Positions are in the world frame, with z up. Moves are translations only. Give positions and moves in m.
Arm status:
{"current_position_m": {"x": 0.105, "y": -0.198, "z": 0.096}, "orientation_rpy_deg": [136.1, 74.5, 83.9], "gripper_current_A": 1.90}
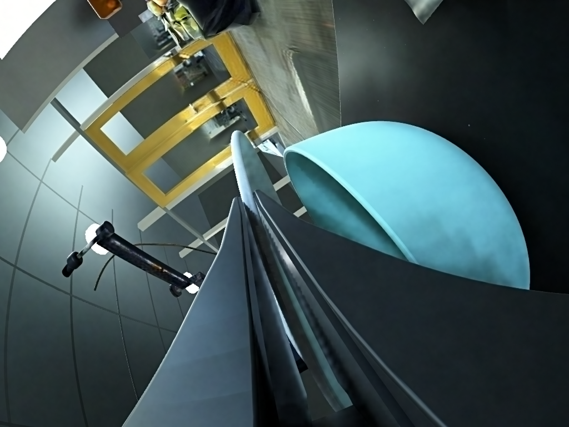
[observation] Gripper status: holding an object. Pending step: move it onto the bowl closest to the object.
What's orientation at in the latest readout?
[136.1, 74.5, 83.9]
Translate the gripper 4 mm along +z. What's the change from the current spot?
{"x": 0.000, "y": 0.000, "z": 0.004}
